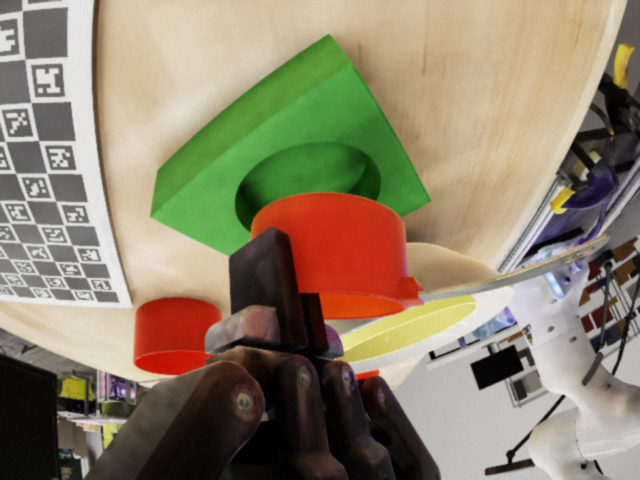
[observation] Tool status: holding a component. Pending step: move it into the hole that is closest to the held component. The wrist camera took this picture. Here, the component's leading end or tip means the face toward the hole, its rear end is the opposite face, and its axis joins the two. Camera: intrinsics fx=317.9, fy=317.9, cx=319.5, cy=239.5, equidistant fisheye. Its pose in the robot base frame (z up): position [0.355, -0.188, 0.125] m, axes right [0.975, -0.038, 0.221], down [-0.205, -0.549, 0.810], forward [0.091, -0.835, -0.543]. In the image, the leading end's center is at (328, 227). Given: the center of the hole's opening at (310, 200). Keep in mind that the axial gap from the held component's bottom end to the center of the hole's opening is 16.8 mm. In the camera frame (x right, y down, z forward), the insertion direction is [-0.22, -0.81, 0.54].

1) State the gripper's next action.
Swing the component's rear end 16 degrees to the right and 10 degrees nearer to the camera, pivoting on its leading end. Shift the component 4.4 mm to the left. Then push it straight in.
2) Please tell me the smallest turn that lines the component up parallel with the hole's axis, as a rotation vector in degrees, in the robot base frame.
[-12, 15, 0]
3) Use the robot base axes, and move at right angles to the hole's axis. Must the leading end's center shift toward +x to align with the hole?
no
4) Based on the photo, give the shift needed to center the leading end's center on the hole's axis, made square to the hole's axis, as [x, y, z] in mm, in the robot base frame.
[-4.3, -1.4, 0.0]
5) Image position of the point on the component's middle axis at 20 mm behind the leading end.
(327, 274)
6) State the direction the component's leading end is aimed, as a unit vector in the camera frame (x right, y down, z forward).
[0.03, -0.93, 0.37]
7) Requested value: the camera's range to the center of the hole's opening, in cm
14.0 cm
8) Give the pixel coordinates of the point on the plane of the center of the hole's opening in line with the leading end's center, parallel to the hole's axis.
(319, 196)
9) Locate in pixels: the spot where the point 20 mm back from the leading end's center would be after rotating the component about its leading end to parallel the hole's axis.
(341, 269)
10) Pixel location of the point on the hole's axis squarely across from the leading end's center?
(318, 231)
